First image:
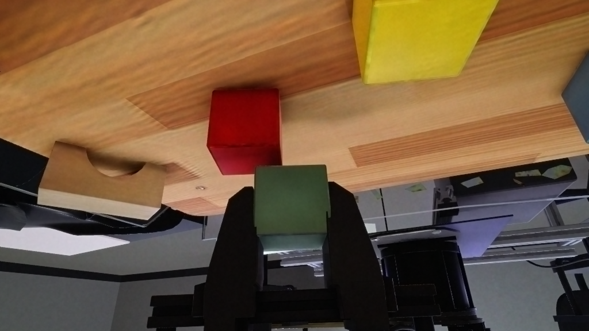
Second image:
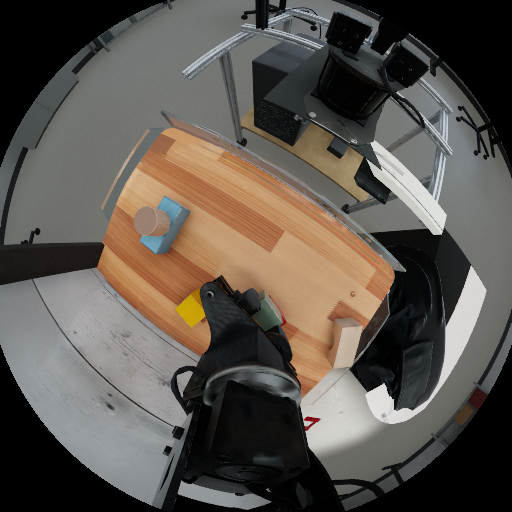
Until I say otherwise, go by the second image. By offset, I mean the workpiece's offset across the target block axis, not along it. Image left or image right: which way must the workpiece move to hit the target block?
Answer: Image right

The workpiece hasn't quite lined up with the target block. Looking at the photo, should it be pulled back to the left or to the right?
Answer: It should be pulled back to the right.

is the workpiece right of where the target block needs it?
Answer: no

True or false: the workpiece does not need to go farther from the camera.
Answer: False
